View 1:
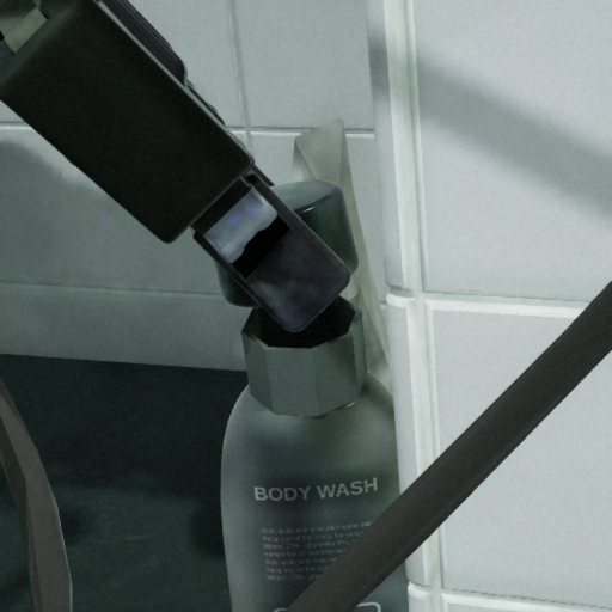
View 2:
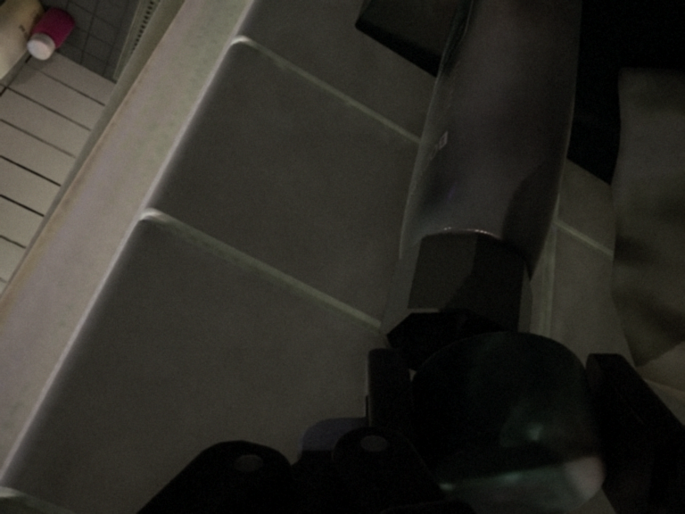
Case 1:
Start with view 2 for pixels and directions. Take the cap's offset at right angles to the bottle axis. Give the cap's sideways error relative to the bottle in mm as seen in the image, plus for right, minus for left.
+9.5 mm
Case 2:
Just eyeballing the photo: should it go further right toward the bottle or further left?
It should go further left.
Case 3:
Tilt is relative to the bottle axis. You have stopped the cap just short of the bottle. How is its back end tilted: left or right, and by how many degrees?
Right, 12.6°
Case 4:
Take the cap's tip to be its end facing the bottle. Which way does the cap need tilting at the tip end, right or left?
Right
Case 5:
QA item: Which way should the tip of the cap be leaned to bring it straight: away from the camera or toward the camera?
The tip should be leaned 4.0° toward the camera.
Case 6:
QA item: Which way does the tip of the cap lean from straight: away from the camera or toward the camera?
The tip leans 4.0° away from the camera.
